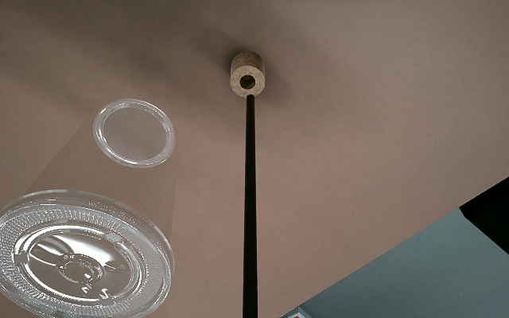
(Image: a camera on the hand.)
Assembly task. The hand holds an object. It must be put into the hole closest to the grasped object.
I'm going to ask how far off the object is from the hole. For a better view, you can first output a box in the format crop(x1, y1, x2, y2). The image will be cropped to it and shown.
crop(200, 40, 300, 140)
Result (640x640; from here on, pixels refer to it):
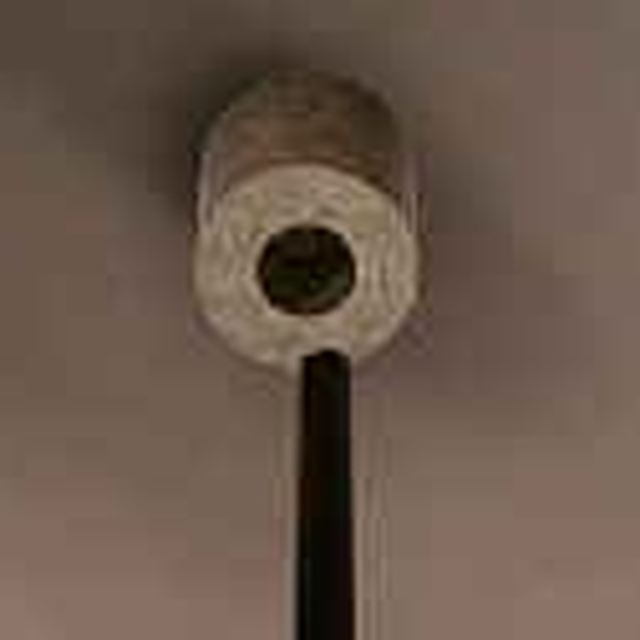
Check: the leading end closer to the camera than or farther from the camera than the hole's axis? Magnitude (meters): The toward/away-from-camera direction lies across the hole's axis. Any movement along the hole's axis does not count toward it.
farther, 0.0041 m
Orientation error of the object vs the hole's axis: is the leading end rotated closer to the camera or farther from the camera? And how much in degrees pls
closer, 2°
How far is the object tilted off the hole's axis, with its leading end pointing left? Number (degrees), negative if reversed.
0
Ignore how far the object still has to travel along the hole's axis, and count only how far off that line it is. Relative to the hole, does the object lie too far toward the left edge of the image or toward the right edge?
It lies too far toward the right edge.
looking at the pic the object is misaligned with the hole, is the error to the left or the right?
to the right
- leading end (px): (324, 371)
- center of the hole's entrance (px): (306, 271)
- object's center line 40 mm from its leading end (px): (324, 586)
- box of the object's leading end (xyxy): [297, 347, 351, 395]
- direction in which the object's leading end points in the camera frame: [-0.01, -0.61, 0.79]
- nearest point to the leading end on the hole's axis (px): (305, 336)
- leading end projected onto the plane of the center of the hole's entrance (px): (324, 306)
